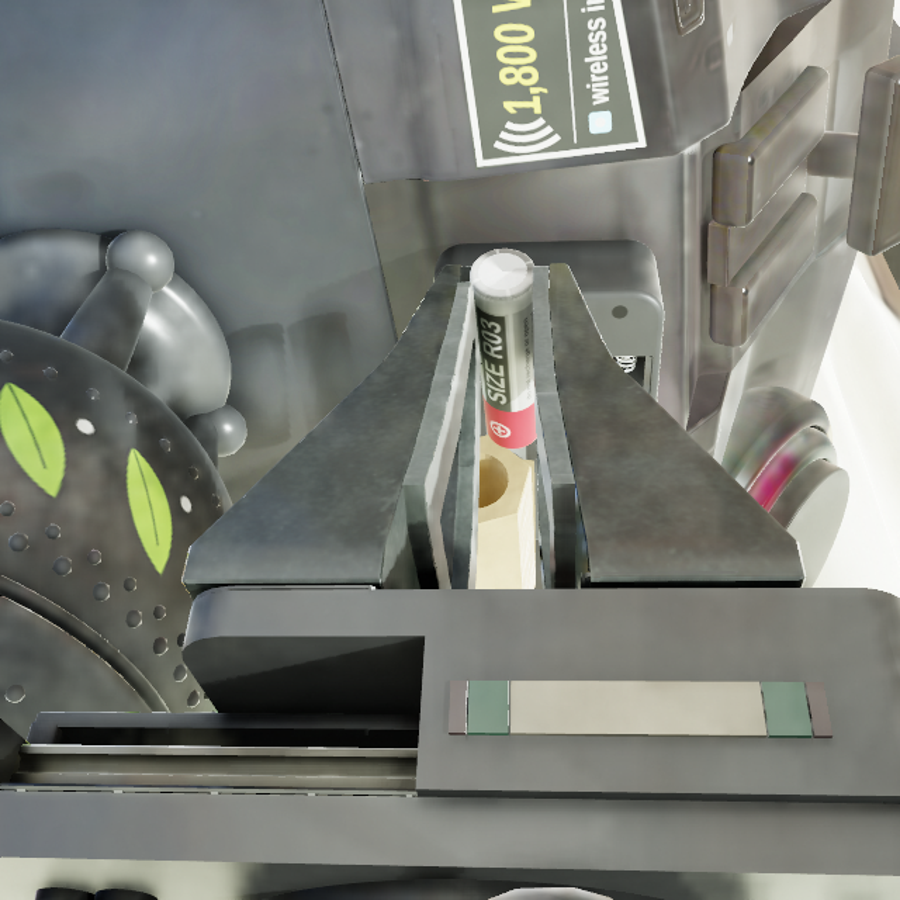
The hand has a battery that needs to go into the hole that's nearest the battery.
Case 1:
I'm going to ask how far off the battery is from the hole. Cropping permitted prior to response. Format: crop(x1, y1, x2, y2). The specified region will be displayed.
crop(370, 310, 630, 570)
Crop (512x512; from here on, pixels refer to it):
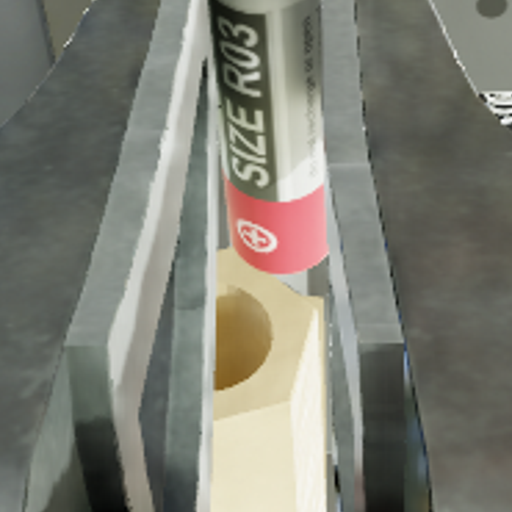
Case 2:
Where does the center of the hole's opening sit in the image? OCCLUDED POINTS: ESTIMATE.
[206, 336]
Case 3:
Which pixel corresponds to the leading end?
[283, 240]
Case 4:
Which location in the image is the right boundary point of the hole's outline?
[272, 330]
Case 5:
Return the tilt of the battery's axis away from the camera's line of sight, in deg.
34
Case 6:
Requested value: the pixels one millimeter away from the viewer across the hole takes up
8.0
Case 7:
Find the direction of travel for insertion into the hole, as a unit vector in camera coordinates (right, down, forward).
[0.09, 0.58, 0.81]
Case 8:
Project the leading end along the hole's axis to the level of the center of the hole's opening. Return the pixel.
[289, 333]
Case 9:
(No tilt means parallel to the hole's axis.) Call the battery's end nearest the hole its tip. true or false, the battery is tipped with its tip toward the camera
false
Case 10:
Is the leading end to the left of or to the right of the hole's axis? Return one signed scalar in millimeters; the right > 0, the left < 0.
8.5
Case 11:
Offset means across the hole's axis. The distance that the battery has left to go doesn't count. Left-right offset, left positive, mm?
-8.5 mm
